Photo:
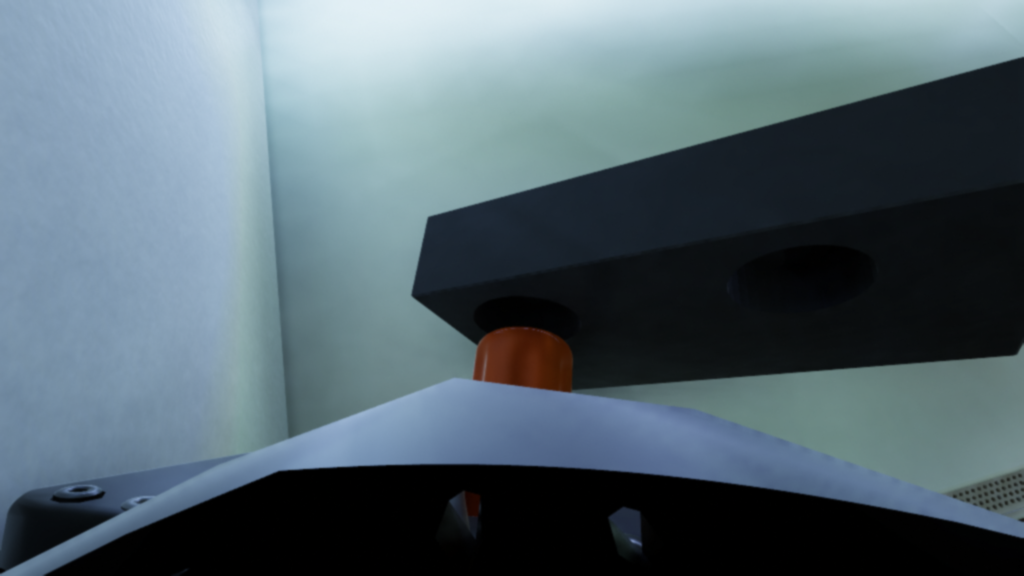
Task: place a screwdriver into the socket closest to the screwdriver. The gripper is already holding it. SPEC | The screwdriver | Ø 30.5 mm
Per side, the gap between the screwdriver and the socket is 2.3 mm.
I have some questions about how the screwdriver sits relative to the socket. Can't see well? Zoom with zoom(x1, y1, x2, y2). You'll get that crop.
zoom(390, 190, 600, 400)
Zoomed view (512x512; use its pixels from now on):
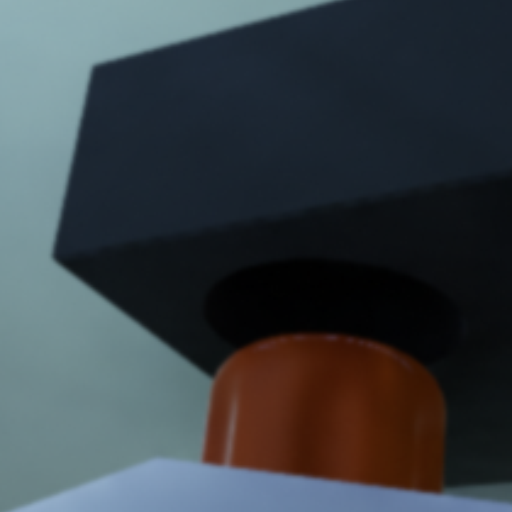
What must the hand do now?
It's lined up and straight, so push it straight in.
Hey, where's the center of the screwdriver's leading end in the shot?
(329, 371)
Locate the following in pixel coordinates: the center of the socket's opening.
(333, 322)
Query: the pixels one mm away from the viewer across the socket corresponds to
3.2
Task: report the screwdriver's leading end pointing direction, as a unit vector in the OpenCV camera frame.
[0.09, -0.87, 0.49]
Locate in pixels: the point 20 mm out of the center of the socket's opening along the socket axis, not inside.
(320, 464)
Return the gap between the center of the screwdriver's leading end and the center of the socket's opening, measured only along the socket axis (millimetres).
6.9
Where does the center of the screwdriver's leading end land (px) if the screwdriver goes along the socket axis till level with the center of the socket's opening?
(334, 323)
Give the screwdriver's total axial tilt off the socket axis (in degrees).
0.6
